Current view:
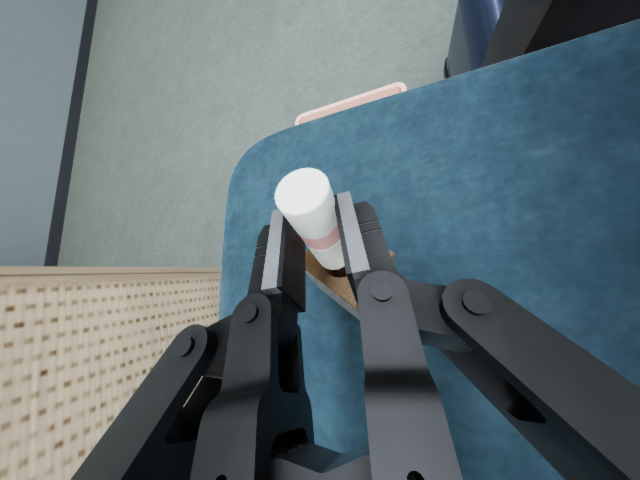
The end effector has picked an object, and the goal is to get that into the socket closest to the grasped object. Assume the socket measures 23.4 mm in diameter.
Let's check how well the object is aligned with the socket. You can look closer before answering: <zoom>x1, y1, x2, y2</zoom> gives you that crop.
<zoom>260, 160, 410, 310</zoom>
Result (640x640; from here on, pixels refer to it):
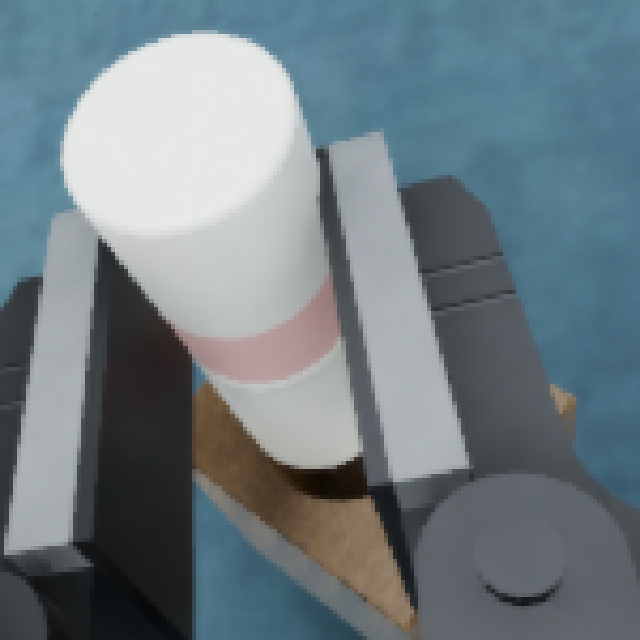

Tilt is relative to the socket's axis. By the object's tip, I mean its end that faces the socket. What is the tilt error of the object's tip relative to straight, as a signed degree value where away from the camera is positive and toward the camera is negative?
+5°

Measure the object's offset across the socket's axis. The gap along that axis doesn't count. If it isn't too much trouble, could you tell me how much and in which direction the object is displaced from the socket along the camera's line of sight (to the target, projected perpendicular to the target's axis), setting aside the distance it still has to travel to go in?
3 mm away from the camera

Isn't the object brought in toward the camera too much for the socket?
No
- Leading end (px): (317, 401)
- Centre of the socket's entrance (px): (343, 420)
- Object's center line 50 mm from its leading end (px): (210, 195)
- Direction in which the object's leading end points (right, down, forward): [0.25, 0.42, 0.87]
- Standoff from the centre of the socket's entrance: 3 mm
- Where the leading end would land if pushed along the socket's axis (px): (322, 411)
